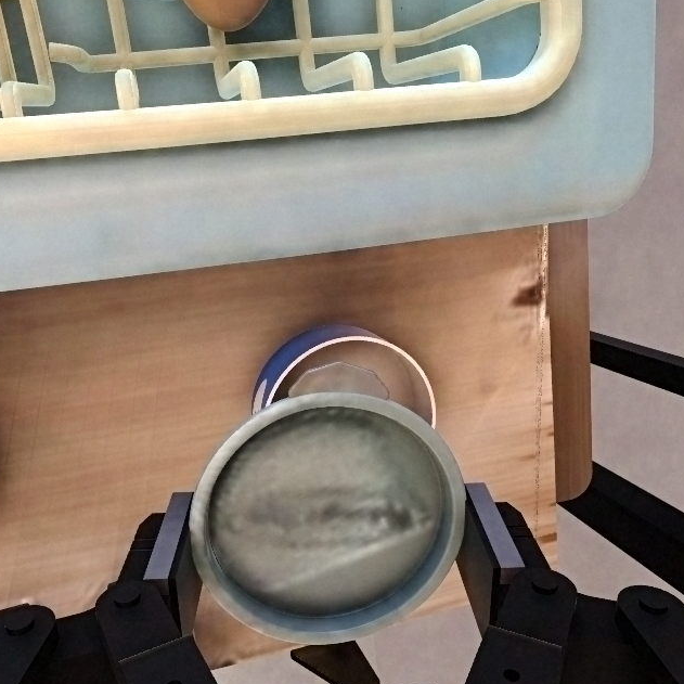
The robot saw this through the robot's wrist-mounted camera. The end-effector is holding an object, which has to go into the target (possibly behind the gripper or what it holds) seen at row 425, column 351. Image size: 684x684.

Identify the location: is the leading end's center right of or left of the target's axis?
Left
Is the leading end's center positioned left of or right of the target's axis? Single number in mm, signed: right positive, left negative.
-26.0
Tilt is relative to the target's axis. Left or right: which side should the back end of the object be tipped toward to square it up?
Right
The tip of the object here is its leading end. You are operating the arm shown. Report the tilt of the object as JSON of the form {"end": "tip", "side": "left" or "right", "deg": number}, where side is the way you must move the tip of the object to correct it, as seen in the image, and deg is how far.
{"end": "tip", "side": "left", "deg": 7}
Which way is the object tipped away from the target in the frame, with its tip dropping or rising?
rising
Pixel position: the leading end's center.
(326, 508)
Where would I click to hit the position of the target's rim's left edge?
(265, 432)
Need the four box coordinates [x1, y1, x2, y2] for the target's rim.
[266, 341, 431, 505]
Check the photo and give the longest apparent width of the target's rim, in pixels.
174
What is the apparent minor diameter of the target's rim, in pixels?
158
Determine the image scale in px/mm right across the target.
2.8
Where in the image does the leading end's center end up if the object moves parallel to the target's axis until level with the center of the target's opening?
(276, 427)
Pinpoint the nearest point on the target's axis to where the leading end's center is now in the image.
(425, 502)
